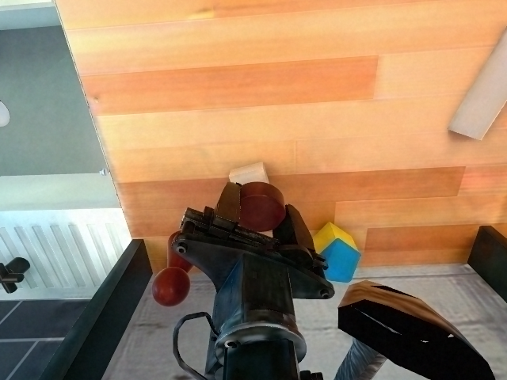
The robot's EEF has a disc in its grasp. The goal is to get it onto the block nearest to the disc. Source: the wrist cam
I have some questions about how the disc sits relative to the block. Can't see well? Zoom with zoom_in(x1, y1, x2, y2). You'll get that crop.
zoom_in(180, 130, 290, 240)
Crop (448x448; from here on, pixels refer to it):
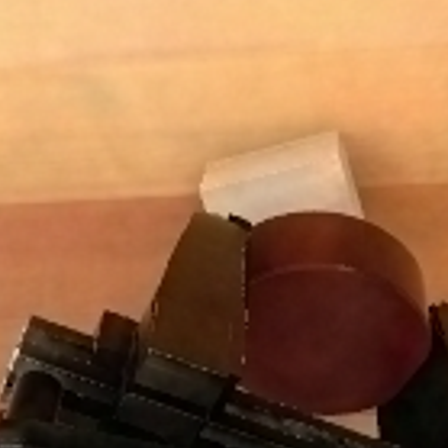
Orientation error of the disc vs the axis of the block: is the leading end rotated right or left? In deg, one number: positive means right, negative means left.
2
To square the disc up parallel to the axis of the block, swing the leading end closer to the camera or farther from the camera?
Farther
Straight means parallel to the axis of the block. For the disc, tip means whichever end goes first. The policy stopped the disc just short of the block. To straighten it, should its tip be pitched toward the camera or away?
Its tip should be pitched away from the camera.
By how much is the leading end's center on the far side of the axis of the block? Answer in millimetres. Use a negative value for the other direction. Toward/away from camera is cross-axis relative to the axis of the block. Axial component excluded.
1.6
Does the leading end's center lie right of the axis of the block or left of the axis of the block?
Right
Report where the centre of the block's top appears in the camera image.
(288, 236)
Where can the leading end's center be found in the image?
(319, 287)
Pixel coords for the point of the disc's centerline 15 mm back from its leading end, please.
(315, 345)
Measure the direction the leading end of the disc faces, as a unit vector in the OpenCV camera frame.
[0.07, -0.67, 0.74]
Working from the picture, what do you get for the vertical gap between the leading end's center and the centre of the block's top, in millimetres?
18.4 mm
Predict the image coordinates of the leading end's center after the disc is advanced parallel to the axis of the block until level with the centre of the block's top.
(320, 245)
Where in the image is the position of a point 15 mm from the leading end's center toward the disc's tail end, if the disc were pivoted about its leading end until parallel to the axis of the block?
(319, 327)
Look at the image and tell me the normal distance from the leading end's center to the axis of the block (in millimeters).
6.9 mm
